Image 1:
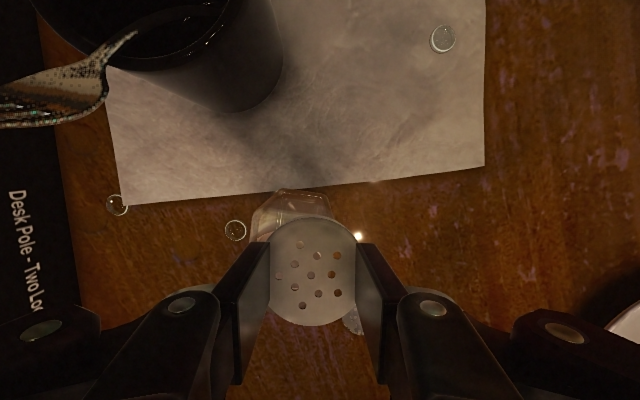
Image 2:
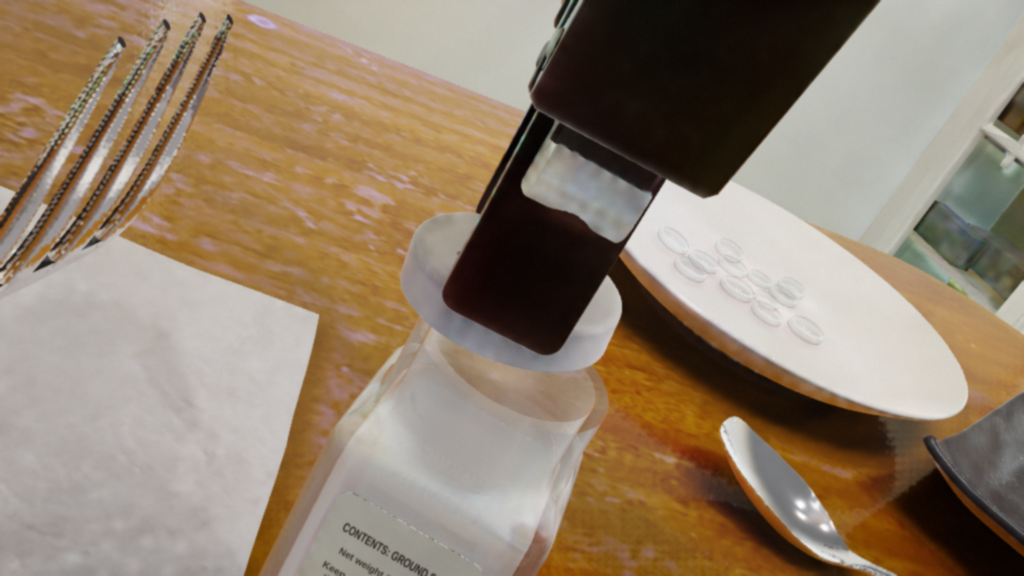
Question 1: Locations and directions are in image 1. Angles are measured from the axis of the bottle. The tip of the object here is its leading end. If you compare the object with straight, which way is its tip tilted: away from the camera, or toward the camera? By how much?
Away from the camera, 7 degrees

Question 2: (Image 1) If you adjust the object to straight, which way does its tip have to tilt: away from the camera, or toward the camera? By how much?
Toward the camera, 7 degrees

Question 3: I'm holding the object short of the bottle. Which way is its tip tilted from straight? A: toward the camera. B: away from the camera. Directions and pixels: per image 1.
B

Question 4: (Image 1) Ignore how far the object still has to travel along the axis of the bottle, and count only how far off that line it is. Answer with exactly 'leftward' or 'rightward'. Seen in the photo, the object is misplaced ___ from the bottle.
rightward

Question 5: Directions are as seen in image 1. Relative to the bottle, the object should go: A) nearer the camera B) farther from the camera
B

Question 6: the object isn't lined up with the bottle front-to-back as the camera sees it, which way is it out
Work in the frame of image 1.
forward, toward the camera
